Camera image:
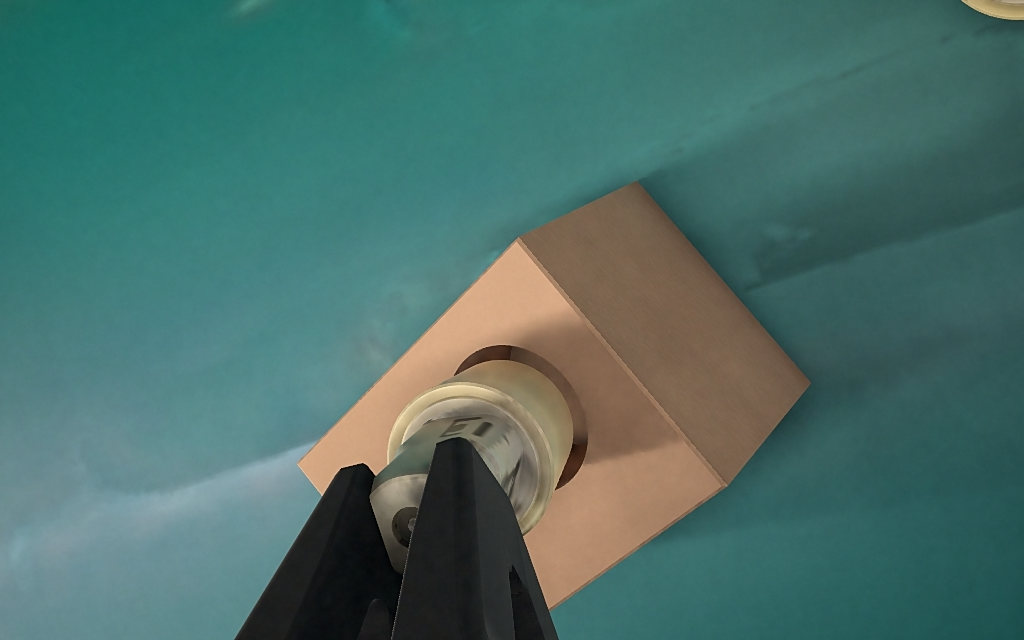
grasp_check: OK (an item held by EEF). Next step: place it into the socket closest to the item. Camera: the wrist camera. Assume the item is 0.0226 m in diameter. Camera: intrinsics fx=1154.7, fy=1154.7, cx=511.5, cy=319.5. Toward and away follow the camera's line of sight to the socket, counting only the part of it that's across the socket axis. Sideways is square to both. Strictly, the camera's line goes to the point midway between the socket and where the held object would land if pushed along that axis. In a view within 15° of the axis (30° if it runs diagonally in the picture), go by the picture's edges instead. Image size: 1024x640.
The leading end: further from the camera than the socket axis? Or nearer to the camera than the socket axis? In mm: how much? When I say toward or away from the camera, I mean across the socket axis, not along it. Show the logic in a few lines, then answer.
Leading end at (506, 426), socket at (515, 420)
Gap along the axis ≈ 5.4 mm
Pushed straight in, it lands at (524, 413)
Its miss has a component of 11.4 px nearer to the camera
Scale that way ≈ 5.4 px/mm
Offset = 11.4 / 5.4 = 2.1 mm
Answer: nearer, 2.1 mm

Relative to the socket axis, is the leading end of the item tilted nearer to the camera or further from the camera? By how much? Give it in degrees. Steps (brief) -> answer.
If it were straight, the item would be seen about 37° from end-on
It's seen about 22° from end-on
Its tail end leans 37 - 22 = 15° nearer to the camera, so its leading end points further from the camera
Answer: further, 15°

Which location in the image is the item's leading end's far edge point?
(456, 465)

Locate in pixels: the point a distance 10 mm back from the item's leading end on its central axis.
(488, 446)

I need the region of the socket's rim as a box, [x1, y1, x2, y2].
[448, 345, 587, 494]

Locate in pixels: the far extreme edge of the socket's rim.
(466, 457)

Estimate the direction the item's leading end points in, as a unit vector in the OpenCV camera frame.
[0.24, -0.18, 0.95]

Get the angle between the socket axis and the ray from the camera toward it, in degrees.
37°
